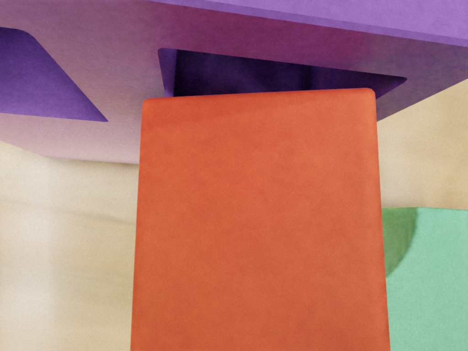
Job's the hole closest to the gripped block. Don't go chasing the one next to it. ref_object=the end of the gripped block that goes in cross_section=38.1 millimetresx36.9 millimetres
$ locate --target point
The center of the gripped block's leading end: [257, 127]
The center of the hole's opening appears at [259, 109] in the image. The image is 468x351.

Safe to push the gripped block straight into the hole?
Not yet. Roll the gripped block 16° clockwise, as seen from its rear end. Then slide it straight in.
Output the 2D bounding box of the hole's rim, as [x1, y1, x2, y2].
[153, 45, 411, 139]
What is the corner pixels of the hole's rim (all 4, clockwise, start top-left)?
[153, 45], [411, 78], [308, 139], [171, 127]
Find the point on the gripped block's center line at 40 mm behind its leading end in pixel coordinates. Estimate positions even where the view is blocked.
[257, 322]
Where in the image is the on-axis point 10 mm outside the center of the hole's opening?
[257, 154]
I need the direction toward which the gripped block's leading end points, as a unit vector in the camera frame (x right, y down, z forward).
[0.01, -0.99, 0.14]
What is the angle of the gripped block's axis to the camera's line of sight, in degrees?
72°
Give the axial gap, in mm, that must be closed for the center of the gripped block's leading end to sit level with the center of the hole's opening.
3.8 mm
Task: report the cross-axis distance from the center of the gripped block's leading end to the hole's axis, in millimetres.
0.3 mm
